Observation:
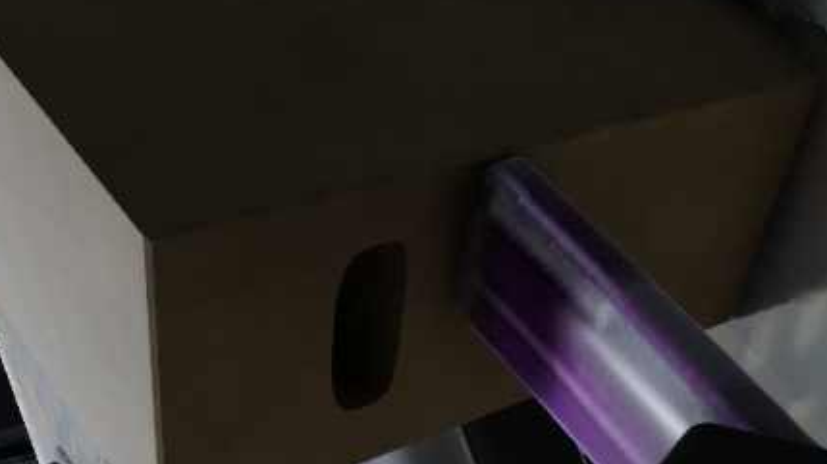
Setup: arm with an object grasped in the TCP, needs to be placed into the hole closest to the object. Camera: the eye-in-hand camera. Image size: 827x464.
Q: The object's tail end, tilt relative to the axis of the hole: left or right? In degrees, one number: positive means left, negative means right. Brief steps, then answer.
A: Leading end at x=490, y=243
30 mm back along its center line: x=643, y=412
If it were straight, that would be at x=655, y=411
The difference has a component of 10.5 px left
At about 9.59 px/mm, that's 10.5 / 9.59 = 1.1 mm
Its tail end leans asin(1.1 / 30) = 2° that way, so its leading end points right
=> +2

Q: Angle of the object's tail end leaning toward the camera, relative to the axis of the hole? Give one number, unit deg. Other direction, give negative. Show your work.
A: Leading end at x=490, y=243
30 mm back along its center line: x=643, y=412
If it were straight, that would be at x=655, y=411
The difference has a component of 7.2 px toward the camera
At about 4.34 px/mm, that's 7.2 / 4.34 = 1.7 mm
Its tail end leans asin(1.7 / 30) = 3° that way, so its leading end points away from the camera
=> +3
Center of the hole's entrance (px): x=367, y=331
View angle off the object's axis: 50°
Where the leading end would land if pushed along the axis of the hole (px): x=482, y=235
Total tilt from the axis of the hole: 4°
